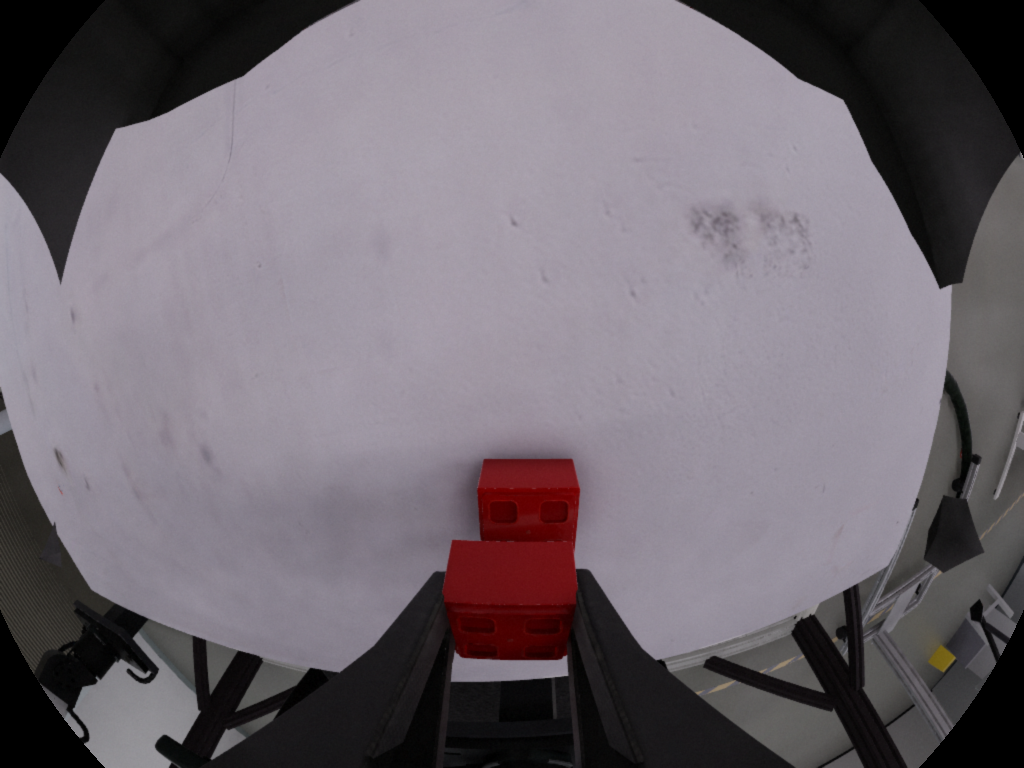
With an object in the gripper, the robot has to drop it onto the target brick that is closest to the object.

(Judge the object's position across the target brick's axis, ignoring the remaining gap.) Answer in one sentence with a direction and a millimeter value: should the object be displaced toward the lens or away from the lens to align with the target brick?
It should be displaced 3 mm toward the lens.
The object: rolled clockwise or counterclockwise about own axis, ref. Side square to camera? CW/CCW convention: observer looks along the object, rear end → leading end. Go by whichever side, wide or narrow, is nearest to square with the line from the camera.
Counterclockwise
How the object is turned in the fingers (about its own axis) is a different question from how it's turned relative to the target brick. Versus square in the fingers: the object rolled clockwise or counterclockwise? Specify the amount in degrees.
0°
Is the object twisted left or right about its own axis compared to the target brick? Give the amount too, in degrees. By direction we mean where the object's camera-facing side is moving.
0°
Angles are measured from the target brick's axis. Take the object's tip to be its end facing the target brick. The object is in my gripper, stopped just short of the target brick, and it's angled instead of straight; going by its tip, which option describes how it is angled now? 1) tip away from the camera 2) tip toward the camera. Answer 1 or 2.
2
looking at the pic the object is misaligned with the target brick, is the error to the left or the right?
to the left
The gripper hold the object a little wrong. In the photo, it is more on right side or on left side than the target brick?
Left side
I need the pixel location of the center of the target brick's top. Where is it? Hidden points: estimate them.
(528, 532)
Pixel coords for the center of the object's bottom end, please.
(512, 575)
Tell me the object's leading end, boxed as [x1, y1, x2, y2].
[451, 539, 573, 602]
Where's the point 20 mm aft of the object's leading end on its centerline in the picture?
(510, 637)
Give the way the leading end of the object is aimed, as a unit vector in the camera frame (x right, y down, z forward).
[0.03, -0.45, 0.89]
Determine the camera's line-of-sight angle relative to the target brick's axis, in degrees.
39°
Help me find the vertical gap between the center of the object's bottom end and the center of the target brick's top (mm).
17 mm
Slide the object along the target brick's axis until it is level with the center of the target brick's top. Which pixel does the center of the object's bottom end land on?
(513, 538)
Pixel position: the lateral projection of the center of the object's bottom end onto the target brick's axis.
(528, 569)
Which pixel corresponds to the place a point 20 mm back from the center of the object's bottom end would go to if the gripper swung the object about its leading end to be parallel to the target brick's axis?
(510, 630)
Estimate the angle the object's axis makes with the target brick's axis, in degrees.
10°
